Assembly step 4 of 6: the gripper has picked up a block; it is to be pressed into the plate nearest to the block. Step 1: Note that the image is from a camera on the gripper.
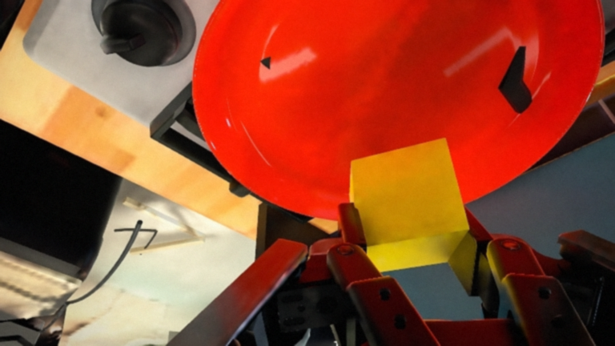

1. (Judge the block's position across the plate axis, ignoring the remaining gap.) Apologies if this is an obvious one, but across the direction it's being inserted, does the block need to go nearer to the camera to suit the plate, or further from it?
nearer

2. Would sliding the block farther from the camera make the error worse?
Yes

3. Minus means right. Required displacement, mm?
-1.4 mm

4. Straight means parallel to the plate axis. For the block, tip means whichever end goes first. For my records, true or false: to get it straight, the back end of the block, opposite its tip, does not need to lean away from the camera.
True

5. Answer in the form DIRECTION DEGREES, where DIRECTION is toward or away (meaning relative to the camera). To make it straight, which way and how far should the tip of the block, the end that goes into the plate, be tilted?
away 5

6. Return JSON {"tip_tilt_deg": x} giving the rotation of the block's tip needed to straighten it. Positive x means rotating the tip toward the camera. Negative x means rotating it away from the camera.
{"tip_tilt_deg": -5}
